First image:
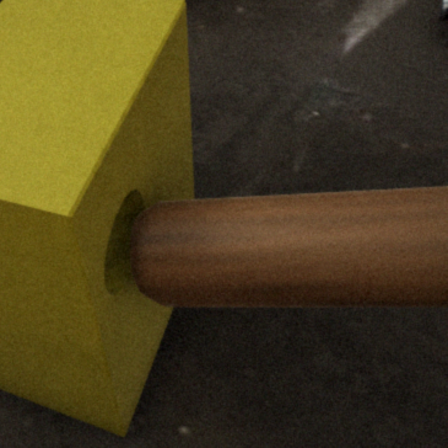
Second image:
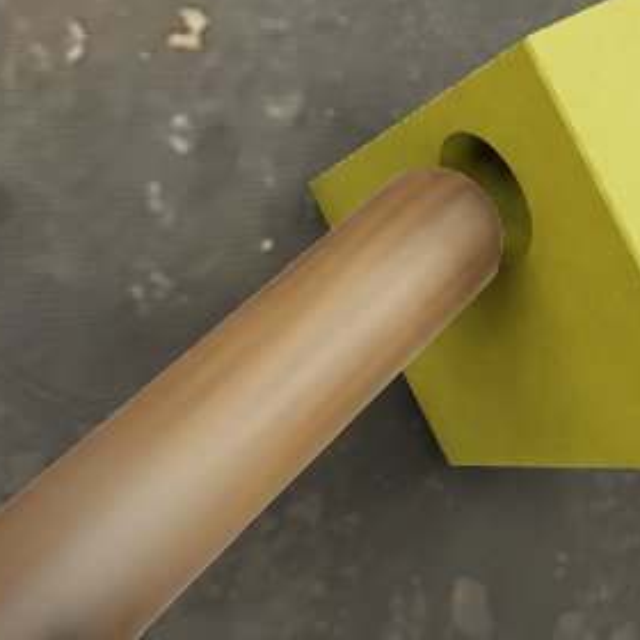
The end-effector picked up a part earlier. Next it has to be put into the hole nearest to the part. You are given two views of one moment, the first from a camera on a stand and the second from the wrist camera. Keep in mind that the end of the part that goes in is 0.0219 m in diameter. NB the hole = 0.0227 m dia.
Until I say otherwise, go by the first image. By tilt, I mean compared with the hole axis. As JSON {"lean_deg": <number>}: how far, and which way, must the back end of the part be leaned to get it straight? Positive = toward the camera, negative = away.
{"lean_deg": -3.9}
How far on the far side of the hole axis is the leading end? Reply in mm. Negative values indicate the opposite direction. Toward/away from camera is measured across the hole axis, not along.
3.0
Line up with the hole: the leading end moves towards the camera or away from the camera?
towards
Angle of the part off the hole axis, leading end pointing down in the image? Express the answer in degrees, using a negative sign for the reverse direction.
15.2
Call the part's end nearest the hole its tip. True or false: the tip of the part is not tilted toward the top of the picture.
True
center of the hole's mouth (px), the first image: [125, 242]
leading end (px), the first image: [141, 253]
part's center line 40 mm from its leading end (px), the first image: [344, 249]
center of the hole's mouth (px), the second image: [483, 198]
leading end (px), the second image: [459, 212]
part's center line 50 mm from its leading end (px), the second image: [237, 416]
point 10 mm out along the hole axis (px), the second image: [433, 224]
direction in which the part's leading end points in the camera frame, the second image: [0.58, -0.48, 0.66]
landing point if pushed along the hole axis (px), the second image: [474, 204]
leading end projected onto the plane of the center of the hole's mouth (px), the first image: [127, 250]
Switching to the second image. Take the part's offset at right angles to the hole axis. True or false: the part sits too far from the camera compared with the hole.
True
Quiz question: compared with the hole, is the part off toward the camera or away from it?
Away from it
